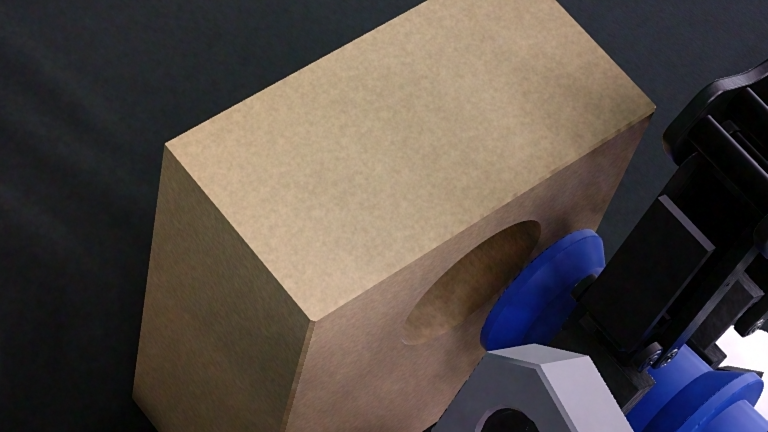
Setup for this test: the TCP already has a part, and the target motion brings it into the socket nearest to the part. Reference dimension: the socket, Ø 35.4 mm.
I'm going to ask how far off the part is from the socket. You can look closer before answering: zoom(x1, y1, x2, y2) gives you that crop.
zoom(280, 22, 690, 432)
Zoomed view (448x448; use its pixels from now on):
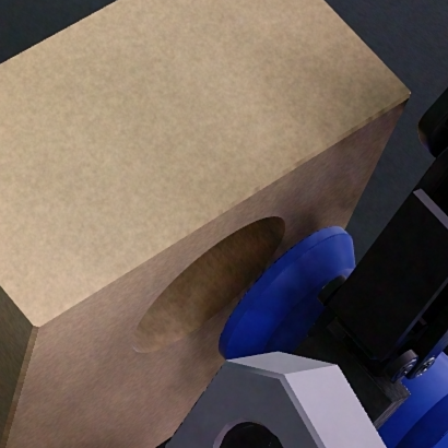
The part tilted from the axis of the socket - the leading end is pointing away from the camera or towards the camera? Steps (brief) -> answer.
If it were straight, the part would be seen about 75° from end-on
It's seen about 73° from end-on
Its back end leans 75 - 73 = 2° towards the camera, so its leading end points away from the camera
=> away
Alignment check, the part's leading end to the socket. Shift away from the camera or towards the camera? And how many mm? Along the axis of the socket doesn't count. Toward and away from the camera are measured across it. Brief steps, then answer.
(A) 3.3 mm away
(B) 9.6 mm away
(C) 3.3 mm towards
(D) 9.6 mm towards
Leading end at (281, 291), socket at (209, 285)
Gap along the axis ≈ 7.1 mm
Pushed straight in, it lands at (256, 263)
Its miss has a component of 14.4 px away from the camera
Scale that way ≈ 1.5 px/mm
Offset = 14.4 / 1.5 = 9.6 mm
=> D
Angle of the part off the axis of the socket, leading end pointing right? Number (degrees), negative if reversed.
-5
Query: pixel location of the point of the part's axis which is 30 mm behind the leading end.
(399, 404)
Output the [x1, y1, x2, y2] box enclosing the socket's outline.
[132, 216, 285, 352]
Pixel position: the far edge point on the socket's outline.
(227, 304)
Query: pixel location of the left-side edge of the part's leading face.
(219, 354)
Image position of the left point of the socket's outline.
(135, 350)
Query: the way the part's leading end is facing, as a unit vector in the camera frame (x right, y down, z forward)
[-0.67, -0.65, 0.37]
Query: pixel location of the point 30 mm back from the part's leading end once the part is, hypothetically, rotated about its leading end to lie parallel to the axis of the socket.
(390, 414)
